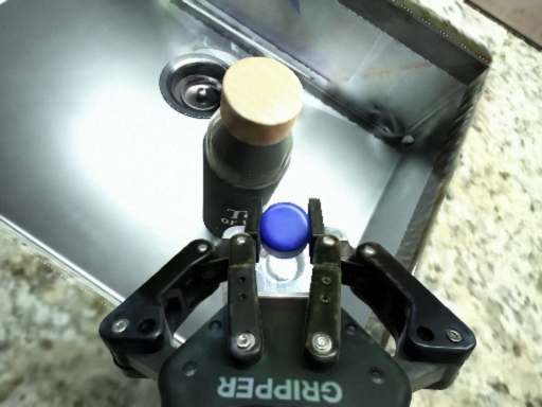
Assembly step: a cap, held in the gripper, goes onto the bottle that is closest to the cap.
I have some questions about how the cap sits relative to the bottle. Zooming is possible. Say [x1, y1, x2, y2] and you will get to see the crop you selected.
[210, 160, 340, 290]
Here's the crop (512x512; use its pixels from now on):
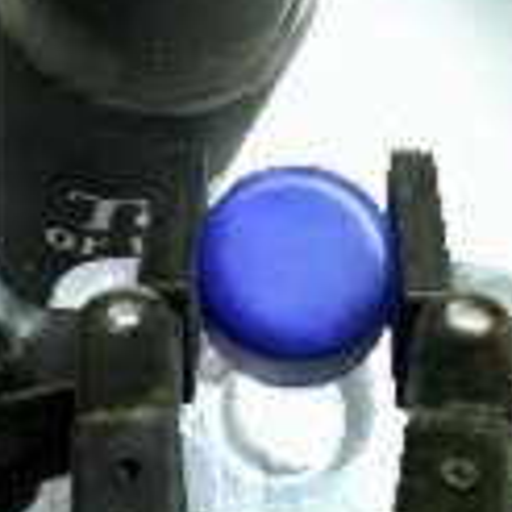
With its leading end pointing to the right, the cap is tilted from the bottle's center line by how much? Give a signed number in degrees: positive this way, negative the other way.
+14.2
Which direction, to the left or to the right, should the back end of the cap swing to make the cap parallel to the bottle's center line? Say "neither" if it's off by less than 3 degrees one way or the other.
right
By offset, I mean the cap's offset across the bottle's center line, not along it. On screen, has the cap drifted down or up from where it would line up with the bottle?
Up
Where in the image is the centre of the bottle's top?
(303, 397)
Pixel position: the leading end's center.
(294, 294)
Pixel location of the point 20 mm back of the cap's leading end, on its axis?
(294, 258)
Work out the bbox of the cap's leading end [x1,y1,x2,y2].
[198, 203, 391, 390]
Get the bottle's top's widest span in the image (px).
159 px
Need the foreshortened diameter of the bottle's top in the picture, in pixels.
147 px
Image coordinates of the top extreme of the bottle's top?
(301, 319)
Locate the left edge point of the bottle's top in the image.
(225, 394)
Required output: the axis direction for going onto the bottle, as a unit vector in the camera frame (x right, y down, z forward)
[-0.21, 0.34, 0.92]
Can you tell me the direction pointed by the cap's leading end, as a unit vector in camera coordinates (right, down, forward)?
[0.04, 0.36, 0.93]
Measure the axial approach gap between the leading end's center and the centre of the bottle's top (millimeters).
6 mm
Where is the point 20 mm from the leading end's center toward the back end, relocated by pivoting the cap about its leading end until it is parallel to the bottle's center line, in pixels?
(328, 260)
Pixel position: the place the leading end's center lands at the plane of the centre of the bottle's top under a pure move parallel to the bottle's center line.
(285, 303)
